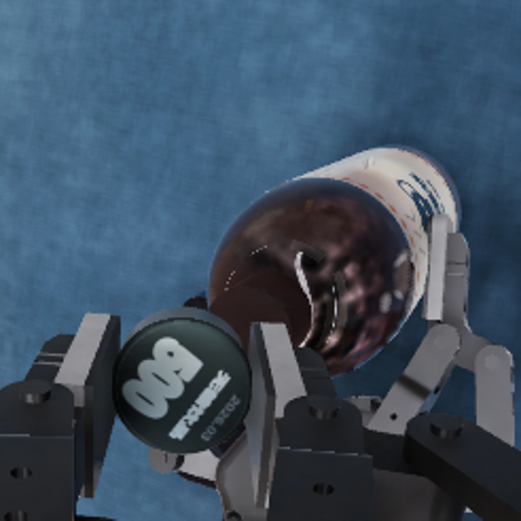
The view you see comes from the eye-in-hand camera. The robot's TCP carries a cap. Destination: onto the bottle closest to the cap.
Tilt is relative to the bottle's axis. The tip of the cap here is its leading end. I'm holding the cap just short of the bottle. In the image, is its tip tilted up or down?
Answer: Down

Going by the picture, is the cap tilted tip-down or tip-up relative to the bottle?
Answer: tip-down

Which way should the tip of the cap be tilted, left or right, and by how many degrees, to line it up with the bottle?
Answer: Right, 26 degrees

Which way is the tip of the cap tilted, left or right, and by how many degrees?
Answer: Left, 26 degrees

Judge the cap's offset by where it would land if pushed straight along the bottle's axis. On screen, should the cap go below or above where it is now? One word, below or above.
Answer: below

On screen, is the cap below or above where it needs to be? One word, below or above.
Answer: above
